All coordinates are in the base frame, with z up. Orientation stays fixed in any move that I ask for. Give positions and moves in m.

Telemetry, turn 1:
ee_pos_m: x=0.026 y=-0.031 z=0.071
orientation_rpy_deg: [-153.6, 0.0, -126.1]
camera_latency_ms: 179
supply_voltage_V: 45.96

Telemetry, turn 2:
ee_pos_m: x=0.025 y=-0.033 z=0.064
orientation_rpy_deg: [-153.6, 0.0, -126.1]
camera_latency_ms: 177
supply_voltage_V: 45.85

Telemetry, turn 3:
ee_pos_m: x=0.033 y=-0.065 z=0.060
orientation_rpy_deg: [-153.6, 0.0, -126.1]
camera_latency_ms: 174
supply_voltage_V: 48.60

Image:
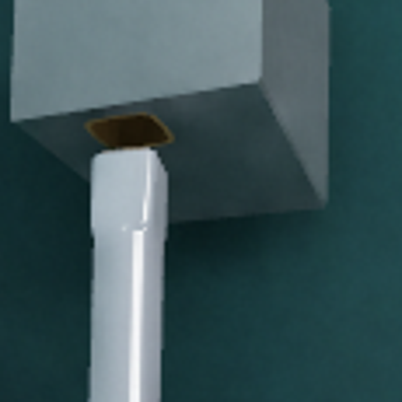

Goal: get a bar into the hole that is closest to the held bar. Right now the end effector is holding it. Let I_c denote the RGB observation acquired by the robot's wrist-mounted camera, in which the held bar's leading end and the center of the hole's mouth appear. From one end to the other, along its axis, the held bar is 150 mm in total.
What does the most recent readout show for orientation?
[-153.6, 0.0, -126.1]
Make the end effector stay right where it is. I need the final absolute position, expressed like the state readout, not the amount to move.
x=0.033 y=-0.065 z=0.060
